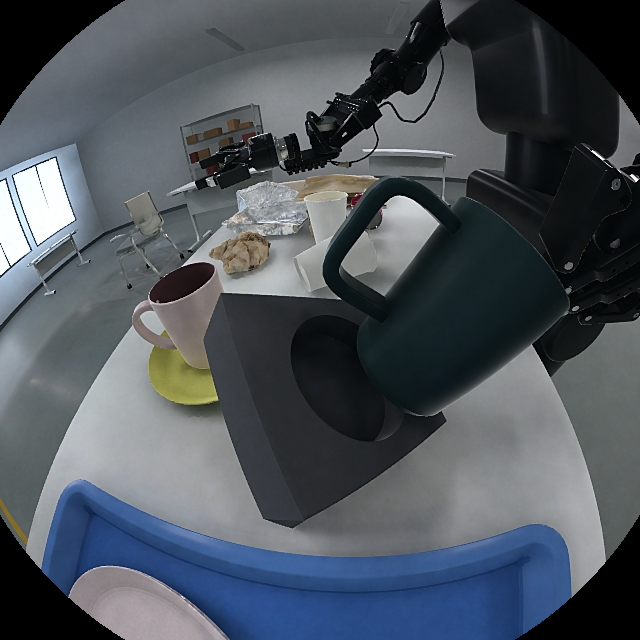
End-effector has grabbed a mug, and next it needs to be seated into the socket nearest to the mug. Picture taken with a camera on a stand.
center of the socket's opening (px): [355, 372]
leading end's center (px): [399, 368]
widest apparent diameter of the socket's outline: 143 px
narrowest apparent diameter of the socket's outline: 94 px
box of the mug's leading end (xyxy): [355, 327, 436, 416]
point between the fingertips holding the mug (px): [507, 310]
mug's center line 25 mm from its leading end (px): [426, 344]
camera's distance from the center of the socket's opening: 14.5 cm
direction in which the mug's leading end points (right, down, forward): [-0.52, 0.67, 0.53]
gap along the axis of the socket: 0.45 cm
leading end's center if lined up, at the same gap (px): [360, 368]
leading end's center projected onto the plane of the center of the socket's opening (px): [394, 372]
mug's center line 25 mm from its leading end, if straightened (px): [428, 347]
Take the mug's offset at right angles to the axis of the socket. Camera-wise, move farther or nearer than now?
Nearer
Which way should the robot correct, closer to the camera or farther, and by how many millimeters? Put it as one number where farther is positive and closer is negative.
-32.1 mm
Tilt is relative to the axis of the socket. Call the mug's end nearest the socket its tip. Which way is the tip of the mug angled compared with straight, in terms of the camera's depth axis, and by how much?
Toward the camera, 4°
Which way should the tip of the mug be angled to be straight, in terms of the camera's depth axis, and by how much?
Away from the camera, 4°
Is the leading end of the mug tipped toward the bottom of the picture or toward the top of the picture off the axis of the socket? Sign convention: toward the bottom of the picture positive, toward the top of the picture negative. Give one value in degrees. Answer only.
4
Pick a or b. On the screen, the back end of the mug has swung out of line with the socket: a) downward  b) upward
b
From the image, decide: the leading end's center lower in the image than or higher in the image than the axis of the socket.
lower
